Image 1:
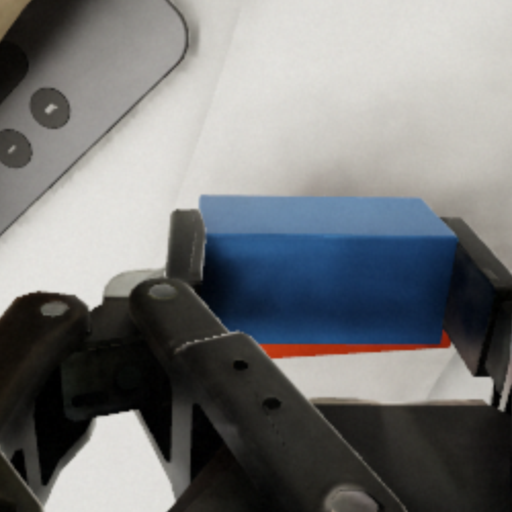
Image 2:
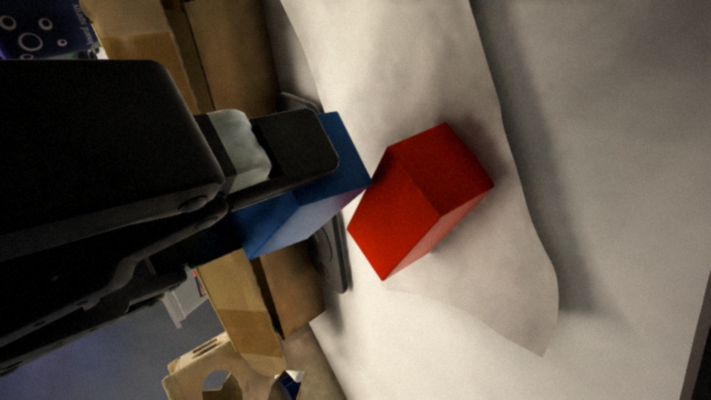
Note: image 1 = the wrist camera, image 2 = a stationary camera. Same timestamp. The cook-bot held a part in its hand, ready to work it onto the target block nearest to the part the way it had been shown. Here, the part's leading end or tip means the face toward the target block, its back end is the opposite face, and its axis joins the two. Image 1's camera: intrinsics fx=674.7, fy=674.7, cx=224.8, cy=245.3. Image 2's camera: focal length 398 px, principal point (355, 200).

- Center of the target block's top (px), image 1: (346, 316)
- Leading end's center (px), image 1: (307, 245)
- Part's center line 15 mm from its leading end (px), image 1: (315, 268)
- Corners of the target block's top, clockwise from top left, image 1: (239, 284), (450, 266), (452, 349), (254, 361)
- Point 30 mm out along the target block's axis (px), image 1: (349, 380)
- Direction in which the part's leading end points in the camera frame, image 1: [-0.03, -0.38, 0.92]
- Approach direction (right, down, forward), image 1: [0.13, -0.45, 0.88]
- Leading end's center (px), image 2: (321, 182)
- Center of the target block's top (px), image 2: (383, 224)
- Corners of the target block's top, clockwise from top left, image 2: (386, 144), (442, 217), (381, 283), (344, 228)
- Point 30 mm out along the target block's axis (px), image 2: (312, 262)
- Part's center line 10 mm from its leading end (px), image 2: (299, 189)
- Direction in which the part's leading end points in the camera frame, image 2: [0.77, -0.26, 0.58]
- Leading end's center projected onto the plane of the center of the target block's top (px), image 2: (336, 175)
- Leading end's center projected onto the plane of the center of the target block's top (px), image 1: (308, 232)
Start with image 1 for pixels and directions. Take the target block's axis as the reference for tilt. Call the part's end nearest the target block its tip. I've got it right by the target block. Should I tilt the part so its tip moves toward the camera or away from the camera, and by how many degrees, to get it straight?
Tip toward the camera, 4°
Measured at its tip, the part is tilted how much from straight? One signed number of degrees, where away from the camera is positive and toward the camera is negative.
+4°
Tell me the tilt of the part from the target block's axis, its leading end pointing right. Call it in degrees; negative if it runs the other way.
-10
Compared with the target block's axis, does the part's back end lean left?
No
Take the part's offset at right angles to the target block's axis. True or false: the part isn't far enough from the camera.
True
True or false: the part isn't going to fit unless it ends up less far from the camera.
False
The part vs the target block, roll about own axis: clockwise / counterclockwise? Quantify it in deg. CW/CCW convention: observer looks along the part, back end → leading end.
11 degrees clockwise
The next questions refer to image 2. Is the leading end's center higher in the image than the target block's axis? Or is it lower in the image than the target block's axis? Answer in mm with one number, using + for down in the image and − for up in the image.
-24.1
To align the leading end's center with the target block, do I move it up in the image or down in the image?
Down
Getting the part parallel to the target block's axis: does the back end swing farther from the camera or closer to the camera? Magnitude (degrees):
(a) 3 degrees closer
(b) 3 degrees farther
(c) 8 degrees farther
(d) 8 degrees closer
c
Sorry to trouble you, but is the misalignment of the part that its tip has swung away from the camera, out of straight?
Yes
